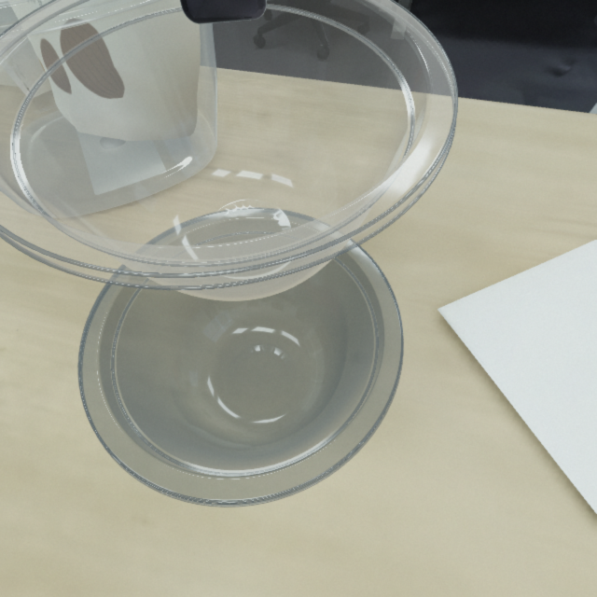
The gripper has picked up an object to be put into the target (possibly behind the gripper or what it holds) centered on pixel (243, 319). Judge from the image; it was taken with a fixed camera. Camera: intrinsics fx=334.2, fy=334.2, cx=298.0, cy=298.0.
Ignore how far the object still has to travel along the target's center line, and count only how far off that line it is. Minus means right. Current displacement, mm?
-7.5 mm
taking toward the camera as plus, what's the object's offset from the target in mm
-29.9 mm
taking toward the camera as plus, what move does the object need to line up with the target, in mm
+29.9 mm
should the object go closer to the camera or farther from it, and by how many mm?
closer to the camera, 29.9 mm
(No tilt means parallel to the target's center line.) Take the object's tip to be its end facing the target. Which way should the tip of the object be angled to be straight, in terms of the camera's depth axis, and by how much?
Toward the camera, 5°
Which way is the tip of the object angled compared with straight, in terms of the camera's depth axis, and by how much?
Away from the camera, 5°
